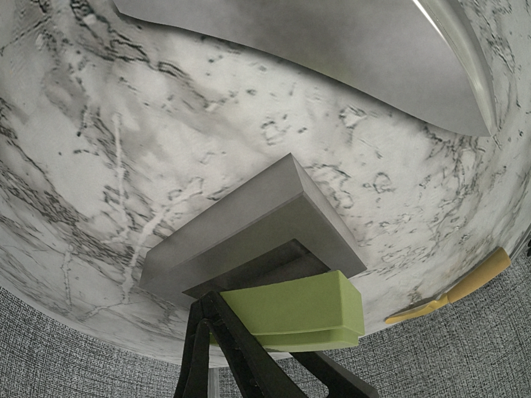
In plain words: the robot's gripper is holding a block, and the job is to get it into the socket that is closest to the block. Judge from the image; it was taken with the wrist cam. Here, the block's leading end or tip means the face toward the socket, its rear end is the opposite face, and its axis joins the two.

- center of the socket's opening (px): (252, 284)
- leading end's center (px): (280, 297)
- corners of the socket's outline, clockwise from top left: (180, 292), (294, 237), (331, 269), (227, 311)
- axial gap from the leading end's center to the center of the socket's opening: 8.1 mm
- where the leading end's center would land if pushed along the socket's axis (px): (278, 281)
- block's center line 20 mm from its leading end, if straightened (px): (286, 340)

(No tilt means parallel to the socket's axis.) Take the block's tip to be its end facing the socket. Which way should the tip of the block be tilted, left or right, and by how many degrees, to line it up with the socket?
Left, 9 degrees

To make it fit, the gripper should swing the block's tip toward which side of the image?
Left

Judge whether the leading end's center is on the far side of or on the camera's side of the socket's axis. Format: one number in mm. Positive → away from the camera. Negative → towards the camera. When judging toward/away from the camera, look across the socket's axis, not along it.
-0.5

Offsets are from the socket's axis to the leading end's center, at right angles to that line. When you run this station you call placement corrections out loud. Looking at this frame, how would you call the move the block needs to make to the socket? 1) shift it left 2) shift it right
1

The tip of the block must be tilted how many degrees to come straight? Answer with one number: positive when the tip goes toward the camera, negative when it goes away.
-6°

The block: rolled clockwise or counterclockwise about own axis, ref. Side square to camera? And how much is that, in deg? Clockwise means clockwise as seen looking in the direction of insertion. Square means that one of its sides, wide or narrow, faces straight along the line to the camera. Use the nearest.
counterclockwise, 31°

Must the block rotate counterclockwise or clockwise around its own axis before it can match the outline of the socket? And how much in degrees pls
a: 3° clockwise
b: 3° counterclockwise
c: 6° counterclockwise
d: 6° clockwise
b
